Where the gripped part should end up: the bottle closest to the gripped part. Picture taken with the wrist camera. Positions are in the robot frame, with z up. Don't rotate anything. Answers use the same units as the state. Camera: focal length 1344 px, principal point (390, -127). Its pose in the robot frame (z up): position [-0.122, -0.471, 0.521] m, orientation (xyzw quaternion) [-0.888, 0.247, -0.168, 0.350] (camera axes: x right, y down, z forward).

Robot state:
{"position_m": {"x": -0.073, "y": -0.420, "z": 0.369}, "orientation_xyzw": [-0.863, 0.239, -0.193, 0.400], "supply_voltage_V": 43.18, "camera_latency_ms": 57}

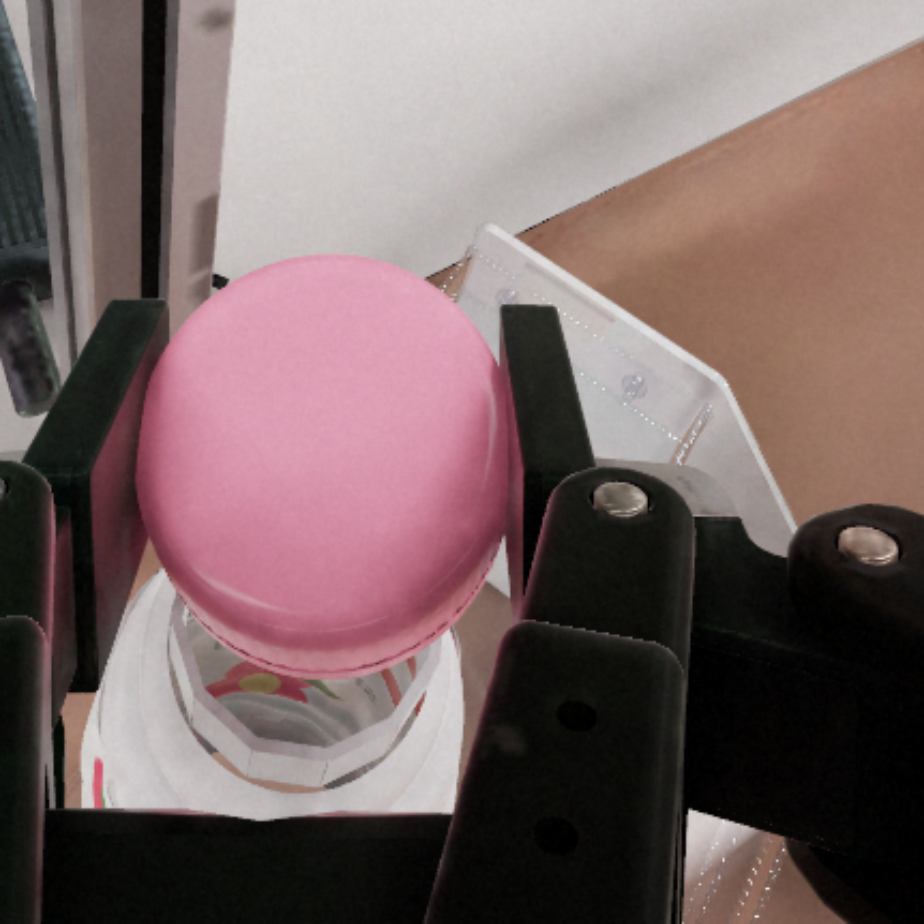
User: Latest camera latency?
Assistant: 57 ms

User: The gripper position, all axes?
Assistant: {"x": -0.073, "y": -0.420, "z": 0.369}

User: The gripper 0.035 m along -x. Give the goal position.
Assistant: {"x": -0.108, "y": -0.420, "z": 0.369}

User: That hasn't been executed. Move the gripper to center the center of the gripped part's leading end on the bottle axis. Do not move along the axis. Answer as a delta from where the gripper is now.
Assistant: {"x": -0.002, "y": -0.004, "z": 0.000}
